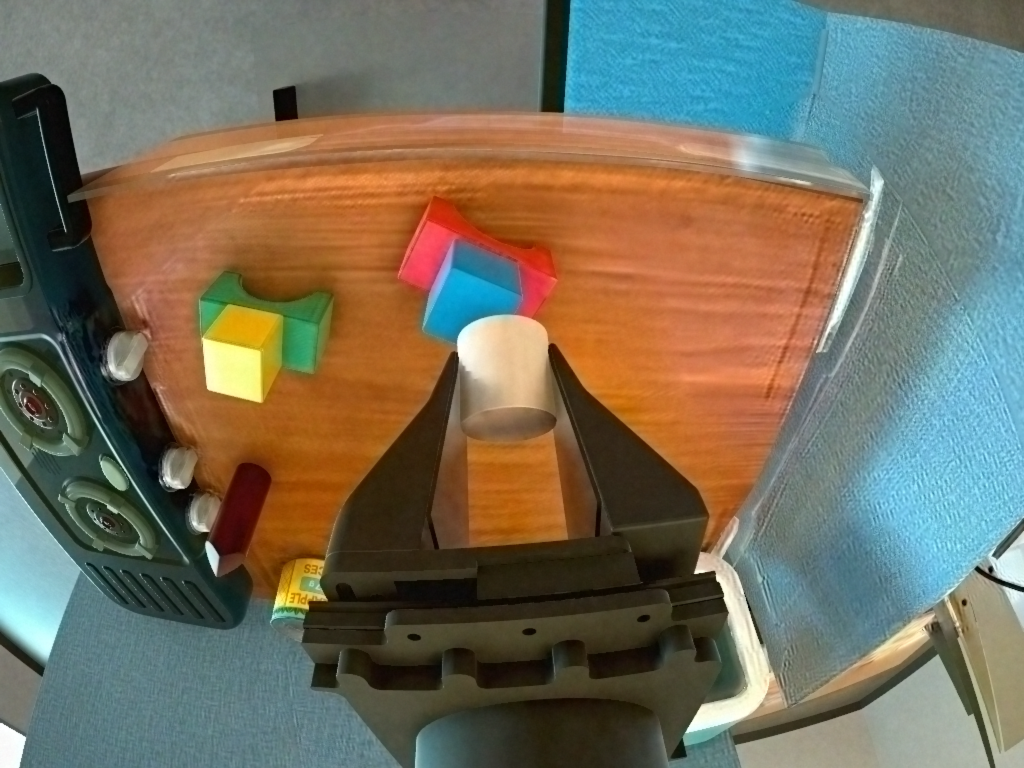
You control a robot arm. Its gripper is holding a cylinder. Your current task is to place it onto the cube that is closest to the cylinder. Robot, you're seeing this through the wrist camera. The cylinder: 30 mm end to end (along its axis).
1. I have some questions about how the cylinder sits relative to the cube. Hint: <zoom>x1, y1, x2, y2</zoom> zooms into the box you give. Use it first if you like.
<zoom>360, 180, 680, 500</zoom>
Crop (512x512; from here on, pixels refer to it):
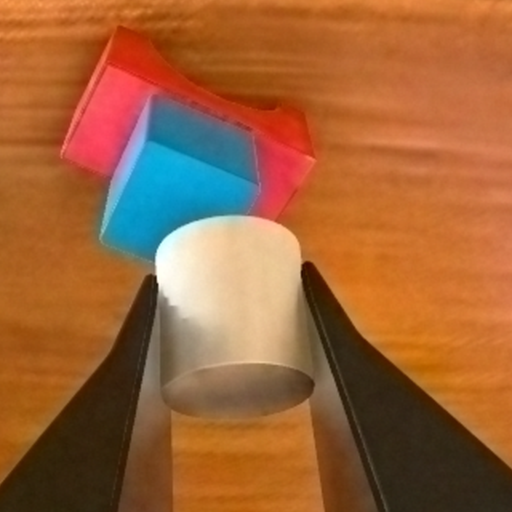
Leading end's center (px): (228, 253)
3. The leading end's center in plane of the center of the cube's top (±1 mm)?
No
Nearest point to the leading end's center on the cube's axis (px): (174, 283)
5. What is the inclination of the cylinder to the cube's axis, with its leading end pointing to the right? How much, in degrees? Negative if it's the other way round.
-3.1
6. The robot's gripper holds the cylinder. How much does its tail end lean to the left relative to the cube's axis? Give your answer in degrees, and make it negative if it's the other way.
-3.1
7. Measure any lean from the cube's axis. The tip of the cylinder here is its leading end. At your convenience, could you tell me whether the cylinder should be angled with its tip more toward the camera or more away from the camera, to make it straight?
Away
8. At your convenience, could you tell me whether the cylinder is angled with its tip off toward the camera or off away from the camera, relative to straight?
Toward
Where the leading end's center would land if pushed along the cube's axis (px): (225, 187)
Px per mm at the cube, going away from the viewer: 3.7
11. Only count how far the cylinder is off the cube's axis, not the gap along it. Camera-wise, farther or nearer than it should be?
Nearer
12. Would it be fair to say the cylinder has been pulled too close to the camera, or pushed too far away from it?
pulled
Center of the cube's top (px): (178, 214)
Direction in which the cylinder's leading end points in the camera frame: [-0.07, -0.90, 0.43]
